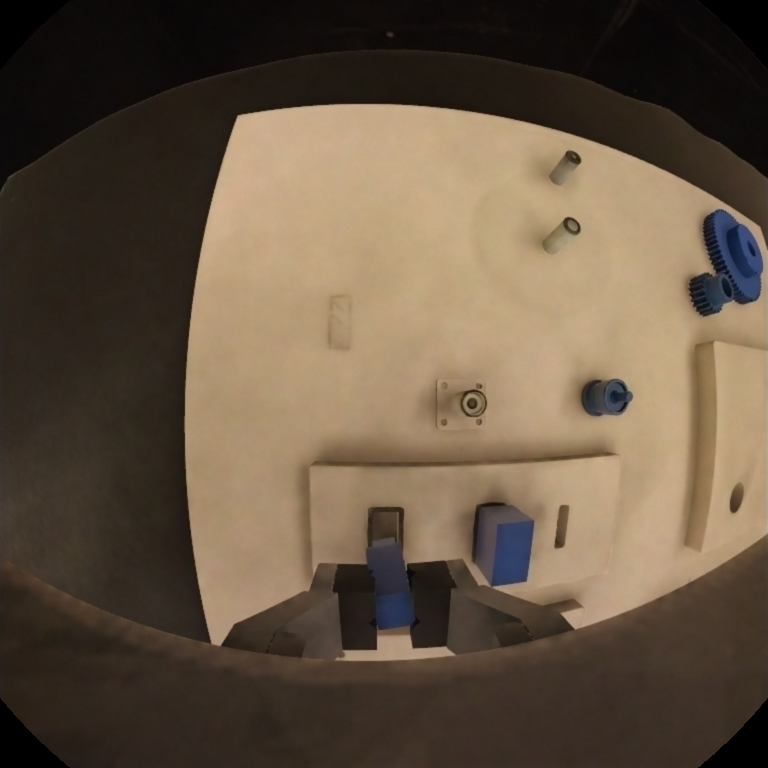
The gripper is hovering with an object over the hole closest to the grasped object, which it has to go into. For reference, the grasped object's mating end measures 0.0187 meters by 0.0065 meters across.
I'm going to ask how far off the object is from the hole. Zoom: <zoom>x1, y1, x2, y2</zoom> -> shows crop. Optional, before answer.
<zoom>300, 470, 480, 650</zoom>
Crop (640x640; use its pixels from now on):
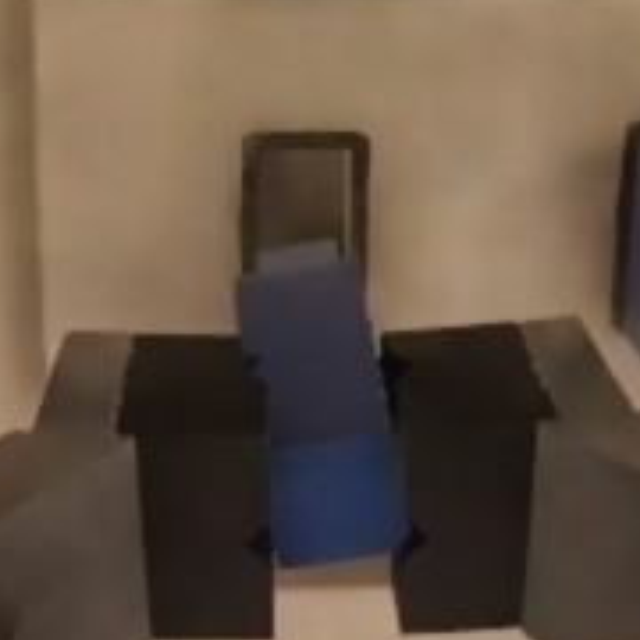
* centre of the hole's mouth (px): x=304, y=251
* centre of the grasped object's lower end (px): x=316, y=341
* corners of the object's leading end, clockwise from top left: x=257, y=250, x=335, y=236, x=372, y=425, x=298, y=438
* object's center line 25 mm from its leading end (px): x=332, y=491
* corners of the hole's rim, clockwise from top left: x=257, y=148, x=353, y=147, x=349, y=346, x=257, y=346
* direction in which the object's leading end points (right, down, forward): [-0.03, 0.10, 0.99]
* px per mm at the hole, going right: 10.9
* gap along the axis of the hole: 12 mm
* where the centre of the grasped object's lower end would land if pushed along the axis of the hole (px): x=310, y=287
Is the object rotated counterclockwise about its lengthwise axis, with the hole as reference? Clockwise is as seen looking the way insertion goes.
yes
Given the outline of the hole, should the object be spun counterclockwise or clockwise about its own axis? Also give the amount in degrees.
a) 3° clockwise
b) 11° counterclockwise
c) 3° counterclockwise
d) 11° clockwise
d
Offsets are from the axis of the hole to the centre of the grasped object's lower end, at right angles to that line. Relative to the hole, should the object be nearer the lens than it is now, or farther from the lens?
Nearer
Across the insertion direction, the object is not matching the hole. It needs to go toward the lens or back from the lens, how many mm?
Toward the lens, 4 mm.
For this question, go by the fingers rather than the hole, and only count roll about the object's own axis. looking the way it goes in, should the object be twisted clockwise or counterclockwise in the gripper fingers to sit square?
clockwise
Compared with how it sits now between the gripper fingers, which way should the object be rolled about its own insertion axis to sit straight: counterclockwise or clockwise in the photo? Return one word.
clockwise
